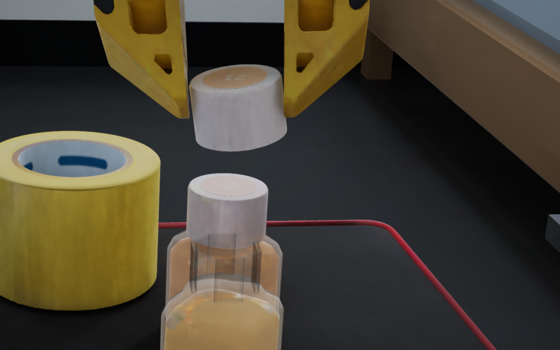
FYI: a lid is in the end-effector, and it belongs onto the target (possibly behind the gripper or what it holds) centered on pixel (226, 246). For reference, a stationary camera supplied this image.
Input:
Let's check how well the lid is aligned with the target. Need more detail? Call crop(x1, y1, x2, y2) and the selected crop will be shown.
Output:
crop(70, 70, 350, 350)
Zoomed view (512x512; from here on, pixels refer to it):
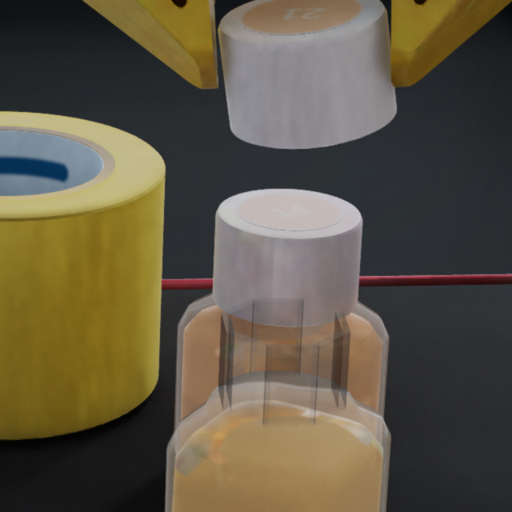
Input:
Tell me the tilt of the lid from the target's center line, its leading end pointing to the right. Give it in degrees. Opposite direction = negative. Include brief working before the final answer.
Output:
Leading end at (313,118)
10 mm back along its center line: (307,63)
If it were straight, that would be at (316,62)
The difference has a component of 9.4 px to the left
At about 5.96 px/mm, that's 9.4 / 5.96 = 1.6 mm
Its back end leans asin(1.6 / 10) = 9° that way, so its leading end points to the right
So: 9
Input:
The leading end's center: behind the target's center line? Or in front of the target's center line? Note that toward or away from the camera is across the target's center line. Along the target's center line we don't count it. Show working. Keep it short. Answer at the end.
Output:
Leading end at (313,118), target at (285,322)
Gap along the axis ≈ 36.4 mm
Pushed straight on, it lands at (302,317)
Its miss has a component of 5.7 px away from the viewer
Scale that way ≈ 2.24 px/mm
Offset = 5.7 / 2.24 = 2.5 mm
So: Behind
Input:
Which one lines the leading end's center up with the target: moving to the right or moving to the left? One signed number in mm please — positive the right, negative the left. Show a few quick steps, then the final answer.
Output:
Leading end at (313,118), target at (285,322)
Gap along the axis ≈ 36.4 mm
Pushed straight on, it lands at (302,317)
Its miss has a component of 16.8 px to the right
Scale that way ≈ 5.75 px/mm
Offset = 16.8 / 5.75 = 2.9 mm
So: -2.9
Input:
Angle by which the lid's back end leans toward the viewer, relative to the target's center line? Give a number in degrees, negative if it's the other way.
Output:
3
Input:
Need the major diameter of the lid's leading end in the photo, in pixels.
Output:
167 px
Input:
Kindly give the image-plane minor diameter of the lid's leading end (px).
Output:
59 px
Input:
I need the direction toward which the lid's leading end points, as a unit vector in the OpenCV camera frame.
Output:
[0.09, 0.92, 0.38]
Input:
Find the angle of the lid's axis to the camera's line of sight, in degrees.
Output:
69°
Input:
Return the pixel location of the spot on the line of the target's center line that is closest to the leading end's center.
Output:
(296,122)
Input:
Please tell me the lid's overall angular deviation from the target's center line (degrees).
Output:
9°
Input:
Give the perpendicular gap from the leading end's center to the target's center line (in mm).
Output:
3.9 mm
